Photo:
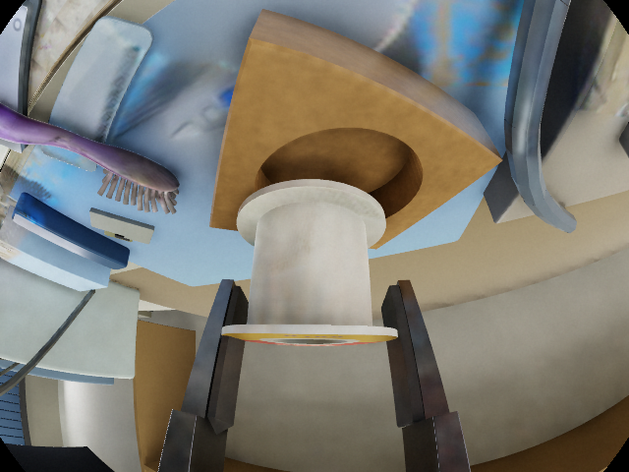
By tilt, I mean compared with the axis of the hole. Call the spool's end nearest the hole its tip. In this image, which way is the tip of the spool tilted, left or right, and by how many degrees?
Right, 4 degrees
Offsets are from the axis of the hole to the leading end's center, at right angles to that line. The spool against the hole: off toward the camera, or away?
away
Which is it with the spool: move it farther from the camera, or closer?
Move it closer to the camera, 14 mm.
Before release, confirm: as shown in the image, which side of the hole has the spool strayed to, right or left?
Left
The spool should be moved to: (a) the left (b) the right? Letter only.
b
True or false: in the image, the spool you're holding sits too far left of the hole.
True
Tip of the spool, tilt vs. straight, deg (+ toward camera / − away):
-2°
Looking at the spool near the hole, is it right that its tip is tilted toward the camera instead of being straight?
No
